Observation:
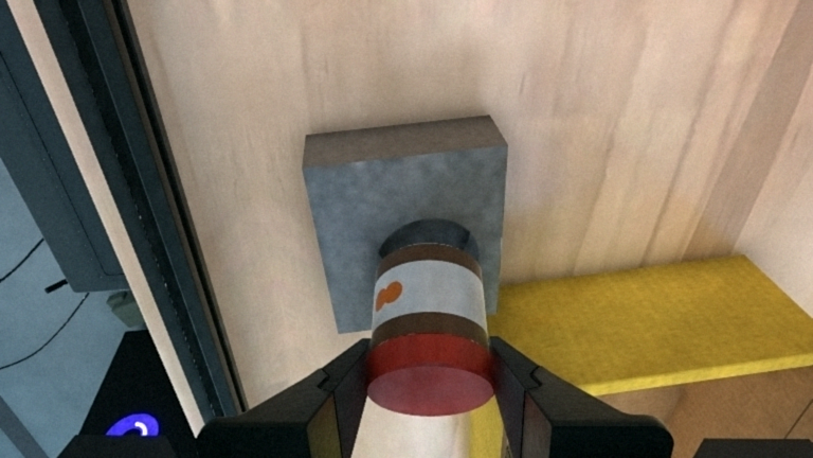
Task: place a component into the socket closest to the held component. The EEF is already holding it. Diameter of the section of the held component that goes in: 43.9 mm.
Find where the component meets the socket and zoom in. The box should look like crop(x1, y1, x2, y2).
crop(330, 150, 580, 400)
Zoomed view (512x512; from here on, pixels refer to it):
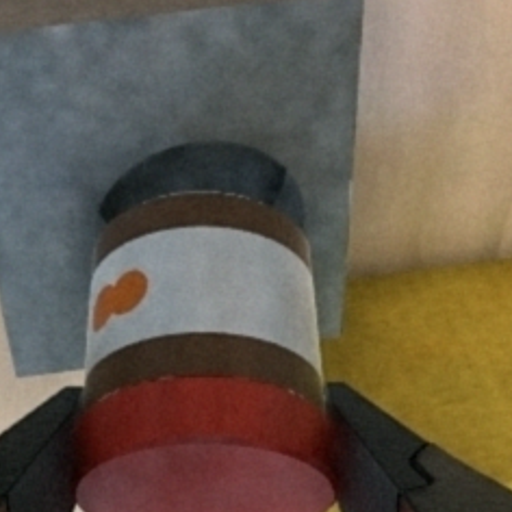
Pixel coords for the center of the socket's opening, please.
(200, 227)
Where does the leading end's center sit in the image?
(201, 252)
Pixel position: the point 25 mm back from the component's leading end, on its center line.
(202, 360)
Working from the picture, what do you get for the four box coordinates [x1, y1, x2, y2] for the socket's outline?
[95, 141, 304, 304]
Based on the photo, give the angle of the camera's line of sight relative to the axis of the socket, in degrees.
41 degrees
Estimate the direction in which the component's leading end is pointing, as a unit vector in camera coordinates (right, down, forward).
[0.02, -0.76, 0.65]
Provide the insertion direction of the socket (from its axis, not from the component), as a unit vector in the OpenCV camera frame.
[-0.11, -0.59, 0.80]
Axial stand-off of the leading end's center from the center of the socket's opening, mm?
7.8 mm
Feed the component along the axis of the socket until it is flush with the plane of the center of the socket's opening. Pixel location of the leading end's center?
(195, 228)
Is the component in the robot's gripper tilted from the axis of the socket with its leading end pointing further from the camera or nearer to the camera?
nearer
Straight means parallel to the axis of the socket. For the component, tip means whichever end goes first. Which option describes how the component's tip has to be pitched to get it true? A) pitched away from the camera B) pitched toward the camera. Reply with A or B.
A
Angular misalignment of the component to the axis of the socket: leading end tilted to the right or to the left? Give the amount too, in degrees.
right, 10 degrees
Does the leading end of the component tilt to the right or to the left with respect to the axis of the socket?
right
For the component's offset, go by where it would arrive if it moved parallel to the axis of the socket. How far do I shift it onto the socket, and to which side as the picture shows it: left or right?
1.0 mm to the right
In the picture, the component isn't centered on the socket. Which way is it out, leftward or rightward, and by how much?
Leftward, 1.0 mm
